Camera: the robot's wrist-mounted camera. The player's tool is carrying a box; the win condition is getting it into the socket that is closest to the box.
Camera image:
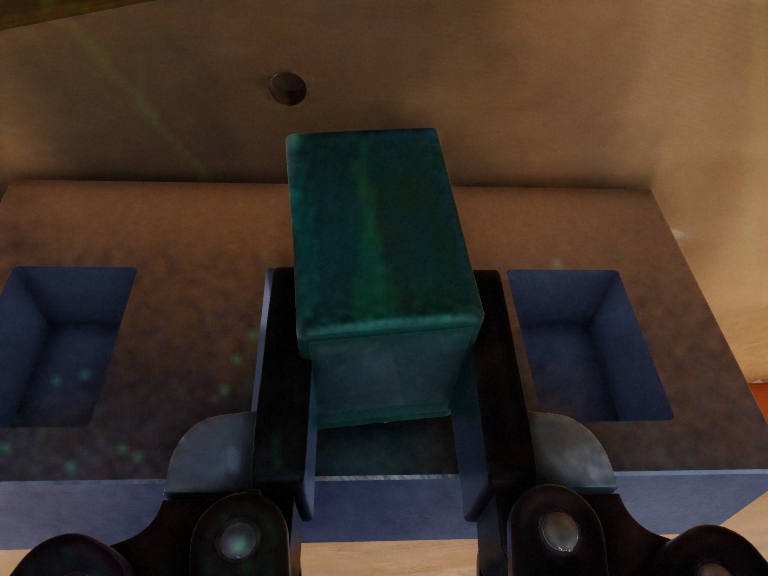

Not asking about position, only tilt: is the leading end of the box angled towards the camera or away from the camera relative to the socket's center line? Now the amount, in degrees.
5° away
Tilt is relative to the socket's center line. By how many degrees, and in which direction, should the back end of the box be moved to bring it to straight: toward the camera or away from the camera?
5°, away from the camera
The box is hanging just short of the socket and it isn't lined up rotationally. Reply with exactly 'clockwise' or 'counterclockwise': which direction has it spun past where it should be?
counterclockwise
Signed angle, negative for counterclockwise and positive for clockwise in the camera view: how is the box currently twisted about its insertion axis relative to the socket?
-5°
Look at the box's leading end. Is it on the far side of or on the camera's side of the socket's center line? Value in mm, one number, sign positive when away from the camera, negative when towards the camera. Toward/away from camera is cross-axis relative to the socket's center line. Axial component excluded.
-3.0
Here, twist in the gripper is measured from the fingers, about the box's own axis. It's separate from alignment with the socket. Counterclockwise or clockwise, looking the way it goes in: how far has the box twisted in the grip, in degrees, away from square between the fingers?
counterclockwise, 5 degrees
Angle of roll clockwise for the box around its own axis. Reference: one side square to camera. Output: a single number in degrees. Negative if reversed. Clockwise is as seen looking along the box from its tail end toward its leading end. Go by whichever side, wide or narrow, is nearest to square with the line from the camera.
-9
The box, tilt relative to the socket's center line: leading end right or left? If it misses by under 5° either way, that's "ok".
ok
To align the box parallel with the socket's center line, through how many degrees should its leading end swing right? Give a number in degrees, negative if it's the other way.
-1
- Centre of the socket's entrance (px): (323, 338)
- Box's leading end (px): (370, 334)
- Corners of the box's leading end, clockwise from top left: (301, 263), (418, 254), (452, 418), (311, 433)
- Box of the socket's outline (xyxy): [248, 267, 392, 425]
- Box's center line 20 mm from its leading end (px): (372, 280)
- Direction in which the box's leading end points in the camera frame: [-0.04, 0.57, 0.82]
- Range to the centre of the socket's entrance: 13.4 cm
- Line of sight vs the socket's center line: 36°
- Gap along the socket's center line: 5.5 mm
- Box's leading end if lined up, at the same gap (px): (323, 323)
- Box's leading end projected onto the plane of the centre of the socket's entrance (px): (369, 349)
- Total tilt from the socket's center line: 6°
